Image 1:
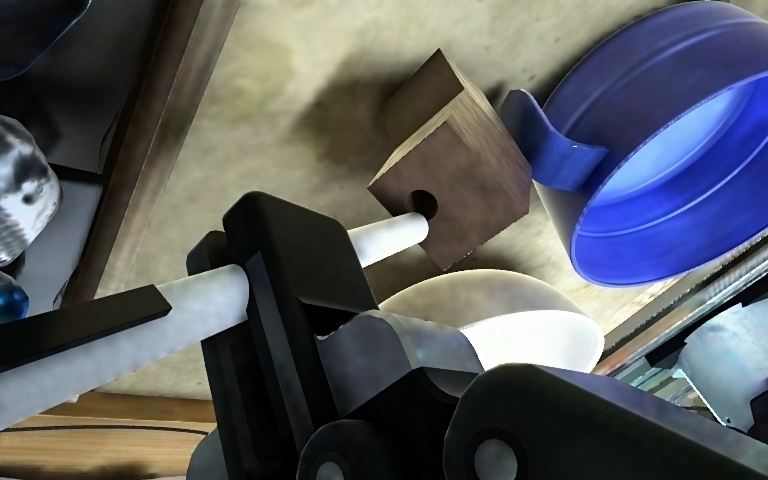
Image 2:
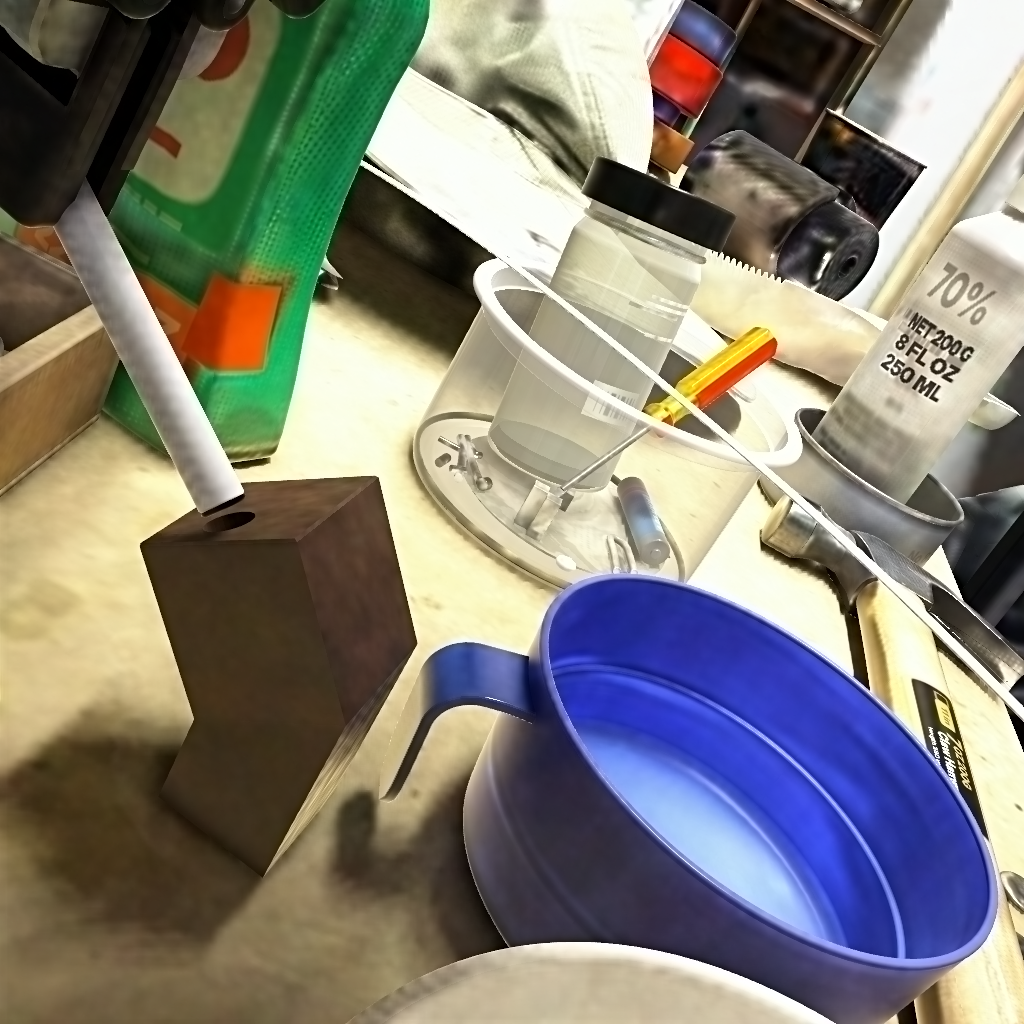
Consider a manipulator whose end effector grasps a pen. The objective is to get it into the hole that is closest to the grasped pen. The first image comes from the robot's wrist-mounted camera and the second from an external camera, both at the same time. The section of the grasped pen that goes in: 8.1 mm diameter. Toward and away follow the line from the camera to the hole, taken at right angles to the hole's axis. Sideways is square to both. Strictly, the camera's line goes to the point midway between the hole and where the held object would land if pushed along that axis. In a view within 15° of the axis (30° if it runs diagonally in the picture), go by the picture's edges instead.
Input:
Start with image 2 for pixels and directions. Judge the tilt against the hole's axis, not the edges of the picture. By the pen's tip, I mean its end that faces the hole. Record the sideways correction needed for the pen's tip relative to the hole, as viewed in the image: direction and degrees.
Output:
Left, 11°

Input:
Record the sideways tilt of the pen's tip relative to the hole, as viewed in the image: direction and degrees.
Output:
Right, 11°

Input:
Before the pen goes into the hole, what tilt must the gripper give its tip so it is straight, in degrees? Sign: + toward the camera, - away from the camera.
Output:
-16°

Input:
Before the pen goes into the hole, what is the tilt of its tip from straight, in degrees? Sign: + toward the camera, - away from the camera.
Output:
+16°

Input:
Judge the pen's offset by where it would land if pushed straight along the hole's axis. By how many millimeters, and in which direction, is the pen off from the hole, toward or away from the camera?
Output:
5 mm toward the camera

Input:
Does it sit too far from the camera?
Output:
No.

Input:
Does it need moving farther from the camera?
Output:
Yes.
